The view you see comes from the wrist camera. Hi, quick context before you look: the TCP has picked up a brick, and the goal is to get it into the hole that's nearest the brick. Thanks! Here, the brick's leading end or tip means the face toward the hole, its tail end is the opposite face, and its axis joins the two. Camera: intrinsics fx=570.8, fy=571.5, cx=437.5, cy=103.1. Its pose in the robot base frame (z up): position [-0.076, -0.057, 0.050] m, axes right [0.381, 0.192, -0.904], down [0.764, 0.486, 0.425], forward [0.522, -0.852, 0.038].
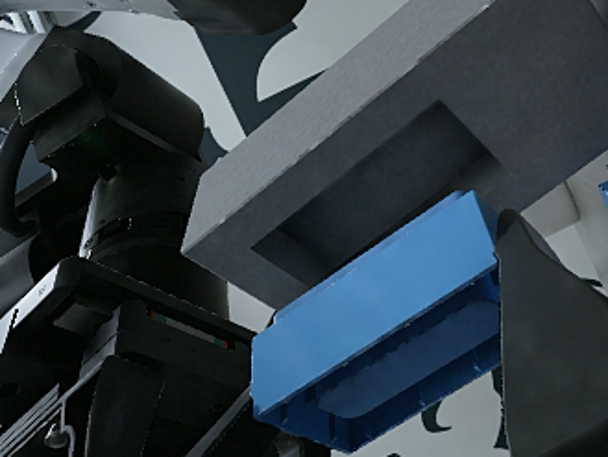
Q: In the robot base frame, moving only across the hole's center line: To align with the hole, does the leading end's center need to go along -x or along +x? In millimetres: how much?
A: 4 mm -x
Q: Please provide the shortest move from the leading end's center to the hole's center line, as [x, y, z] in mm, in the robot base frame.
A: [-3.9, 0.0, -0.9]
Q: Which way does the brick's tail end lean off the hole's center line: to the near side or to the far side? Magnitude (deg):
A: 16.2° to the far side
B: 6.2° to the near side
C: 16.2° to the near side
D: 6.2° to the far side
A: D
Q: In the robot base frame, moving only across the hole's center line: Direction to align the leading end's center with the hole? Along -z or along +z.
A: -z
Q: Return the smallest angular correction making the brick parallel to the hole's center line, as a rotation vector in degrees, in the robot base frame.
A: [-1, 0, 6]
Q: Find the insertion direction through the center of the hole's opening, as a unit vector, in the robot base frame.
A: [0.00, -1.00, 0.00]
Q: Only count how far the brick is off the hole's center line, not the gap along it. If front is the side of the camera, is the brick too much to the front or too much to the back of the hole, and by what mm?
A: Too much to the back, 4 mm.
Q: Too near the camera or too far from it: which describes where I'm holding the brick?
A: Too far from it.
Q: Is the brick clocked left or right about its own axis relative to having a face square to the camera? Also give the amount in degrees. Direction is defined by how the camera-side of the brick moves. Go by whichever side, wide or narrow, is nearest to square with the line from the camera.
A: 30.6° left
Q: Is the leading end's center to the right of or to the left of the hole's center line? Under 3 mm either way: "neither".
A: neither
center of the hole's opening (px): (383, 211)
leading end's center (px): (396, 276)
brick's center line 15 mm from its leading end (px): (406, 330)
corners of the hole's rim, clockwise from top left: (249, 248), (438, 98), (512, 174), (336, 305)
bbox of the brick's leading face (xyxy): [268, 184, 520, 353]
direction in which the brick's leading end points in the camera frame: [-0.22, -0.57, 0.79]
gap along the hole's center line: 20 mm
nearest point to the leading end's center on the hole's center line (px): (392, 265)
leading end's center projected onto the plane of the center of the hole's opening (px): (386, 221)
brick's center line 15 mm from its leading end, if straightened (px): (404, 326)
